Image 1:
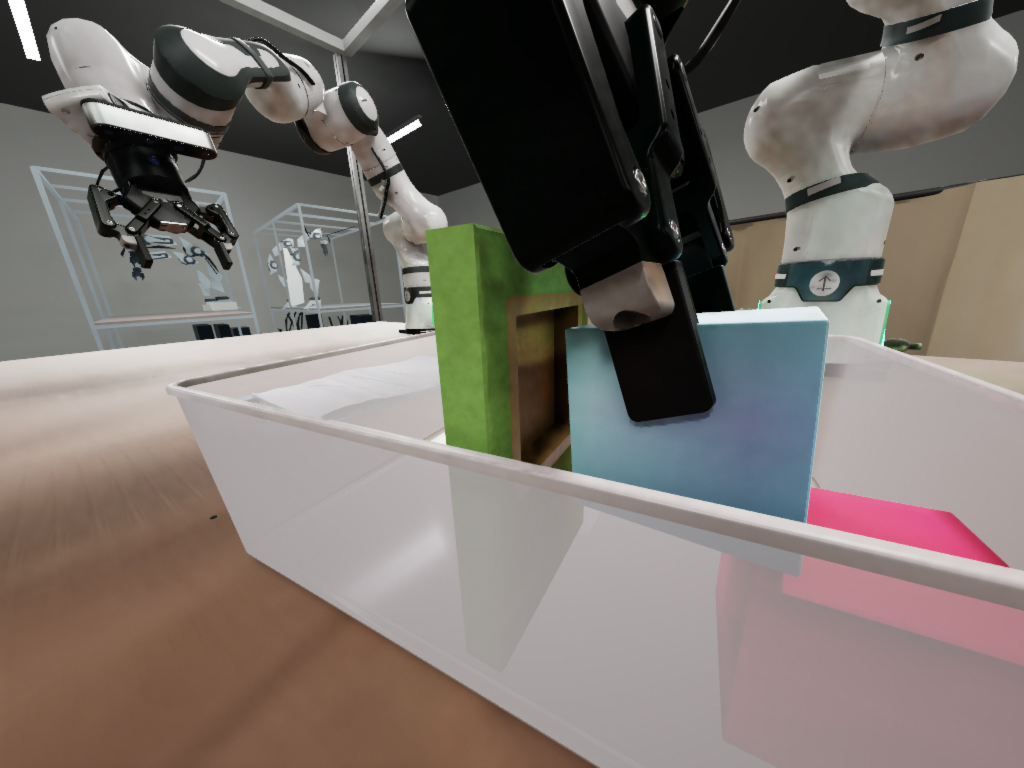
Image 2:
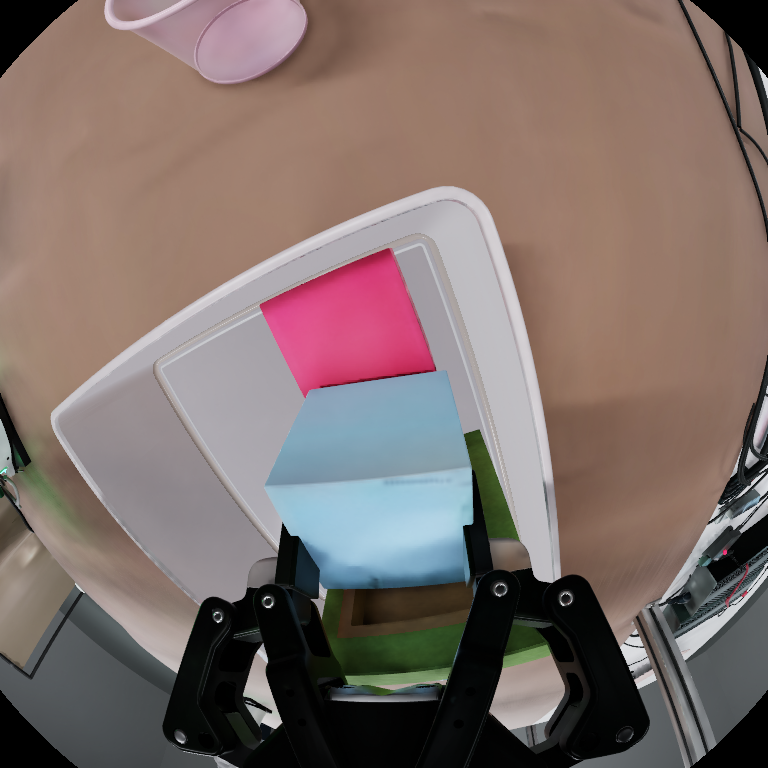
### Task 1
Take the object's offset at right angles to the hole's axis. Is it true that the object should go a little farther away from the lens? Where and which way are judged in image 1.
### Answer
No

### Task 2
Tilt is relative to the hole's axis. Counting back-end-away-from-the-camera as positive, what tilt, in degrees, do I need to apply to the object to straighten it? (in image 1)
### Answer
10.6 degrees

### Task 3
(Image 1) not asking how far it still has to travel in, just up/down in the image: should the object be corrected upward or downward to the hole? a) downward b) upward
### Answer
b

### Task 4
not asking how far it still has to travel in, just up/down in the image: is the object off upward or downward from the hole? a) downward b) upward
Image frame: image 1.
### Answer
a
